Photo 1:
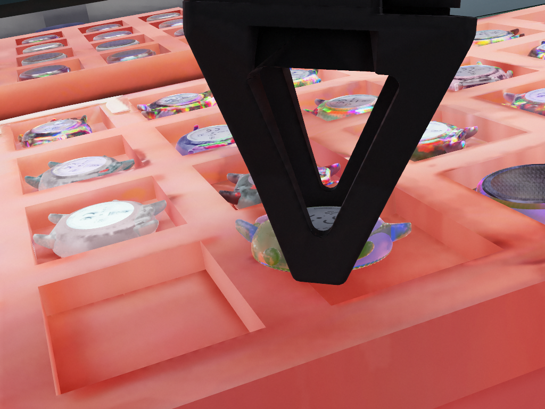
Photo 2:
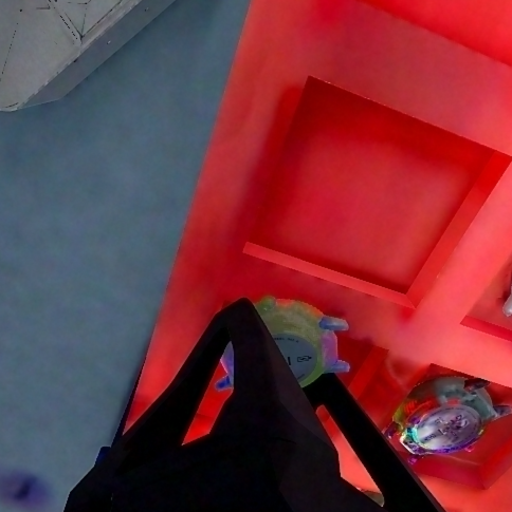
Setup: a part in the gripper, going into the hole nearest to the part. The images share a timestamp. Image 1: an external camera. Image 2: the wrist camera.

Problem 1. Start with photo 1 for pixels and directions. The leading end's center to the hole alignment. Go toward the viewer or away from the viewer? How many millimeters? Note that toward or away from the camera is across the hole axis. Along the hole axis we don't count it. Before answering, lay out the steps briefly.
Photo 1: leading end at [321, 252], hole at [367, 236]
Photo 2: leading end at [275, 341], hole at [280, 381]
Let g be the gap along the axis, d the offset away from photo 1's camera, and s the offset to the right in photo 1
s ≈ -14.9 mm
In photo 1 it looks -3.6 mm out along the axis: 0.91 g + 0.42 d + 0.01 s = -3.6
In photo 2 it looks -0.4 mm across the axis (right is positive): 0.65 d - 0.76 s = -0.4
Solving: g = 4.5 mm, d = -18.0 mm
Final answer: 18.0 mm away

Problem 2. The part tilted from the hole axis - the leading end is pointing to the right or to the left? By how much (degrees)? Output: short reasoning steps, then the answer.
Leading end at [321, 252]
10 mm back along its center line: [320, 221]
If it were straight, that would be at [318, 223]
The difference has a component of 2.2 px to the right
At about 3.31 px/mm, that's 2.2 / 3.31 = 0.7 mm
Its rear end leans asin(0.7 / 10) = 4° that way, so its leading end points to the left
Final answer: 4° left

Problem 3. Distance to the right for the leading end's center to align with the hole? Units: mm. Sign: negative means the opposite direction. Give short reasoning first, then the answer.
Leading end at [321, 252], hole at [367, 236]
Gap along the axis ≈ 4.8 mm
Pushed straight in, it lands at [323, 266]
Its miss has a component of 46.9 px to the left
Scale that way ≈ 3.14 px/mm
Offset = 46.9 / 3.14 = 14.9 mm
Final answer: +14.9

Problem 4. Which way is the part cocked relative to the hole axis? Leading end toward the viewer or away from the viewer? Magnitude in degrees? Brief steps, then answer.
If it were straight, the part would be seen about 64° from end-on
It's seen about 72° from end-on
Its rear end leans 72 - 64 = 8° away from the viewer, so its leading end points toward the viewer
Final answer: 8° toward
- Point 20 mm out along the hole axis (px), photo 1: [361, 180]
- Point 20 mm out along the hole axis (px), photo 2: [284, 416]
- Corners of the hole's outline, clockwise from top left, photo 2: [224, 298], [390, 349], [325, 448], [182, 410]
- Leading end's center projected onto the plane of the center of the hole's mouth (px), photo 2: [274, 334]
